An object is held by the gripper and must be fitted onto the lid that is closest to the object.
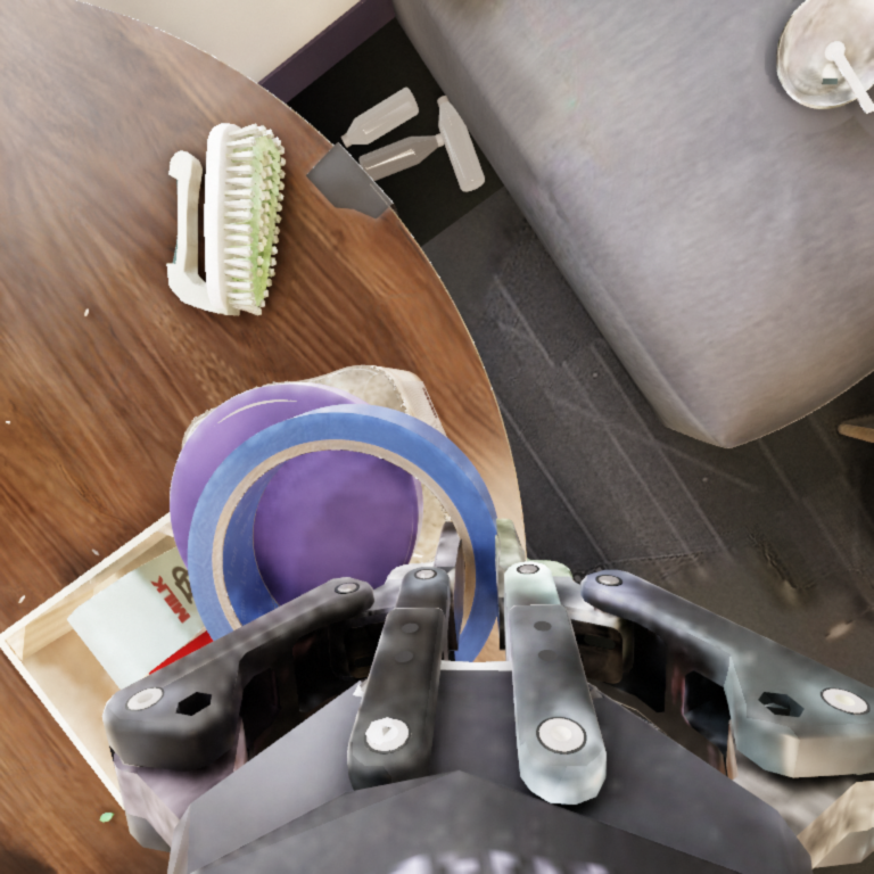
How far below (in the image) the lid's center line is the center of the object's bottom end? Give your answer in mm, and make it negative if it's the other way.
9.1
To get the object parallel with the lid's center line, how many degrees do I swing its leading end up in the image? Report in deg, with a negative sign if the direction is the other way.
-3.6
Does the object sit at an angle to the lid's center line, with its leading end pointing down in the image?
No
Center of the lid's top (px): (290, 513)
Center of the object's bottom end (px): (358, 544)
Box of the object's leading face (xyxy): [222, 403, 500, 674]
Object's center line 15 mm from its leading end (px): (348, 561)
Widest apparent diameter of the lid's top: 258 px
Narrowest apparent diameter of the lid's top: 243 px
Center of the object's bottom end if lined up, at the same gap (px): (284, 518)
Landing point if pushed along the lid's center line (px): (362, 539)
